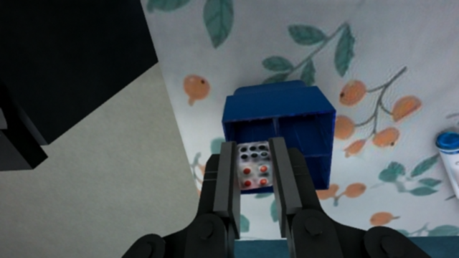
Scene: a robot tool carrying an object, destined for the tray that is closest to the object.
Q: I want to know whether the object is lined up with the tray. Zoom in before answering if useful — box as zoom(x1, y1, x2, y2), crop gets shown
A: zoom(200, 80, 330, 210)
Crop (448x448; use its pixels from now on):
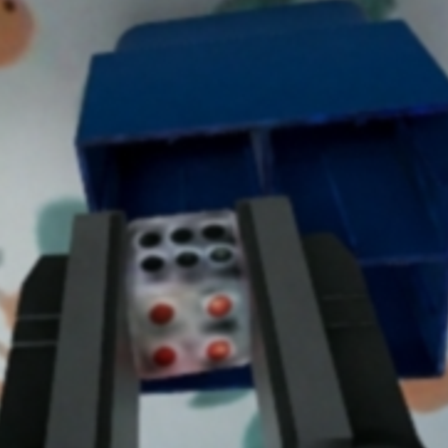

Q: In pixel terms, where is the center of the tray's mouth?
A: (180, 210)

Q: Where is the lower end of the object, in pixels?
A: (184, 255)

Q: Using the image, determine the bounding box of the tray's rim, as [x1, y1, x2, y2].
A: [83, 128, 269, 280]

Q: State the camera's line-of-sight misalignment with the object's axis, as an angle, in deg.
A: 40°

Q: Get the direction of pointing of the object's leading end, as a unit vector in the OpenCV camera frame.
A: [0.06, -0.54, 0.84]

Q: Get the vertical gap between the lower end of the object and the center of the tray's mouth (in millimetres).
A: 17.8 mm

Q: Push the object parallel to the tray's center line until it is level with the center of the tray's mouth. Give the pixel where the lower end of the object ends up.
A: (181, 188)

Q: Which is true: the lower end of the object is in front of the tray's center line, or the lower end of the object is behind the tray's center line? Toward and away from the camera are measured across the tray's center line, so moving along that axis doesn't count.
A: In front

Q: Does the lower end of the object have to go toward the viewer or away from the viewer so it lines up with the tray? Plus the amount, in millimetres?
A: Away, 4.5 mm

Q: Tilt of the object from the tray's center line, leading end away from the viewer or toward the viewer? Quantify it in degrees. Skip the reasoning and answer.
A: 0°
